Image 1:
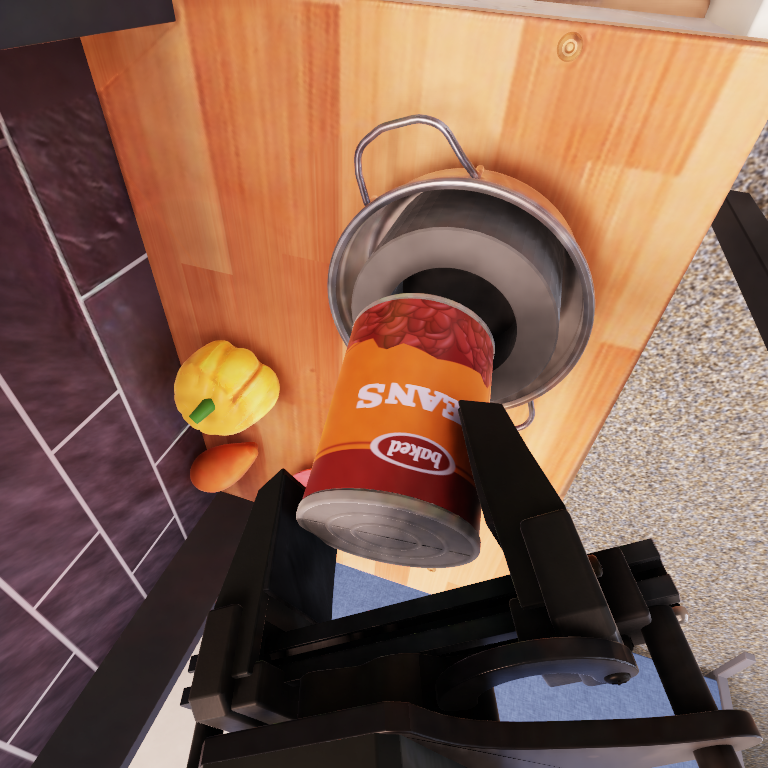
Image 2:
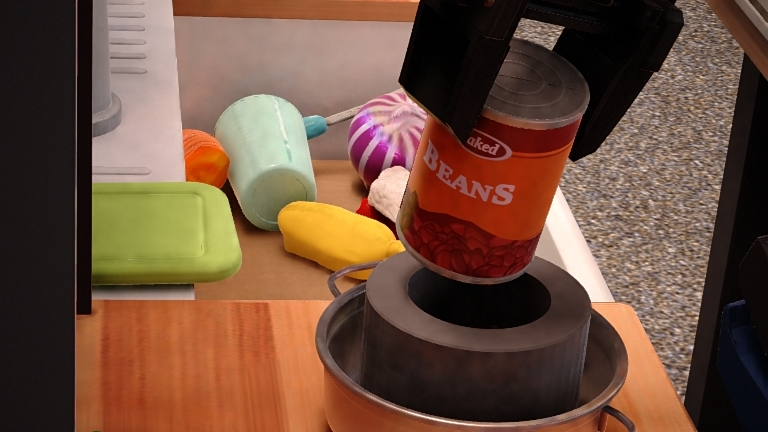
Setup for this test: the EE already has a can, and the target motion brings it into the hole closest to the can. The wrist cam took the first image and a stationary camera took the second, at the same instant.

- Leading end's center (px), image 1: (422, 344)
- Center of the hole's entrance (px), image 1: (448, 328)
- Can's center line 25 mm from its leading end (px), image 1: (409, 411)
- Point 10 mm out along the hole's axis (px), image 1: (442, 345)
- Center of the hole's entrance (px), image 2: (478, 293)
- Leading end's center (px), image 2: (464, 238)
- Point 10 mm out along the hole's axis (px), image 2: (482, 264)
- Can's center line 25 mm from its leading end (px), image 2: (485, 174)
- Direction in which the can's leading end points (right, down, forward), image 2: [-0.22, 0.77, 0.59]
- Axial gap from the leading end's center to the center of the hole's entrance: 17.1 mm
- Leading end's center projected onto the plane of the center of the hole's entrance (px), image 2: (459, 286)
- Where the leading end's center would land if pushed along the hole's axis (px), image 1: (434, 315)

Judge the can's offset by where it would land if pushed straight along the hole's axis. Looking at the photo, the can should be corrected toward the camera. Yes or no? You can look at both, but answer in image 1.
No

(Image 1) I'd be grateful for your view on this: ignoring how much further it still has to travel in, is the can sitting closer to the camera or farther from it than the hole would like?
closer

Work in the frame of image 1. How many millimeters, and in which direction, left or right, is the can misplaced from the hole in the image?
6.0 mm, left

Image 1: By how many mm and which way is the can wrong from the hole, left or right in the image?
6.0 mm left

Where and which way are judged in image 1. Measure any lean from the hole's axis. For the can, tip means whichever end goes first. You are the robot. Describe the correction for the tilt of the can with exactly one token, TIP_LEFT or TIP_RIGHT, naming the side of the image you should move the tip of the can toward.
TIP_RIGHT

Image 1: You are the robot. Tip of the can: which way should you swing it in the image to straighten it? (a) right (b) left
a

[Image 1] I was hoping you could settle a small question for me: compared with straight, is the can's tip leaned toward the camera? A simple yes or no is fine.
Yes

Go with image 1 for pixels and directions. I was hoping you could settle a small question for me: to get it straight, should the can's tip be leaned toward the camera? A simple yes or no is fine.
No
